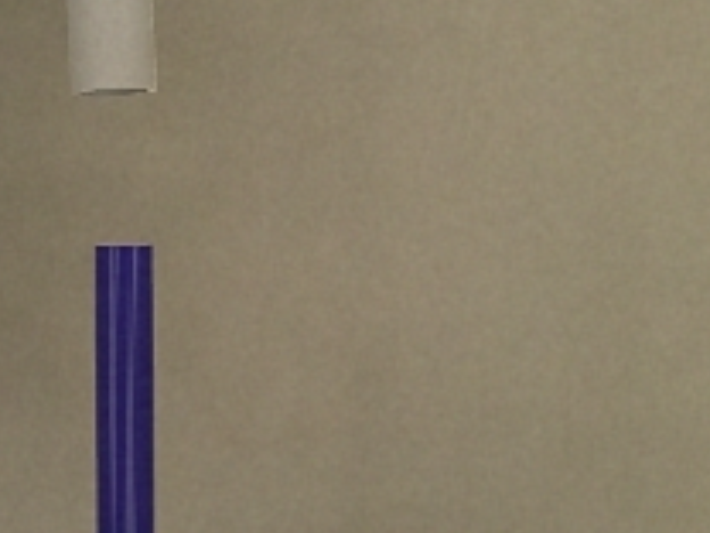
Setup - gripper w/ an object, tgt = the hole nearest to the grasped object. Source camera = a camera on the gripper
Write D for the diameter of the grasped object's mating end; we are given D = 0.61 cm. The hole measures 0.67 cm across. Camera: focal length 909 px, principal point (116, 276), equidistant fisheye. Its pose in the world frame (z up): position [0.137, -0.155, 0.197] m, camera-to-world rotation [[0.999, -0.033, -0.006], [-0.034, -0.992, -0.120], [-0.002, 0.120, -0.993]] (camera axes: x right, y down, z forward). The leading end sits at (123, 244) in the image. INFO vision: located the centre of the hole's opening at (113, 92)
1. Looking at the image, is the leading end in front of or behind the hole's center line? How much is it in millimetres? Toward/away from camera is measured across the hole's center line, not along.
Hard to tell from this view: somewhere between 6.0 mm in front and 9.0 mm behind. A closer look or another angle would help.

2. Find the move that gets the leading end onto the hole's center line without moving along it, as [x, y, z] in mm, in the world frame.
[-0.2, 0.1, 6.2]

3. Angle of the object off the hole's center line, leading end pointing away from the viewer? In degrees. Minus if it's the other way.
1.4

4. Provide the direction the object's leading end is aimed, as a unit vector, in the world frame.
[0.02, 1.00, -0.03]

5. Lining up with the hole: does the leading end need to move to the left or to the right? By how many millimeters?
Left, 0.2 mm

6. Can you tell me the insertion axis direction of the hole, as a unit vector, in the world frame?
[-0.01, 1.00, -0.01]
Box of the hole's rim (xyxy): [78, 88, 149, 95]
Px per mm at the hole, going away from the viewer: 1.0
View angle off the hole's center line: 84.8°
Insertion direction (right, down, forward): [-0.05, -0.99, -0.11]
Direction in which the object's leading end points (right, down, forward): [-0.01, -1.00, -0.09]
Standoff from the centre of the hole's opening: 15.1 mm
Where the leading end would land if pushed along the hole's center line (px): (116, 97)
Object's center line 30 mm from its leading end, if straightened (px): (136, 520)
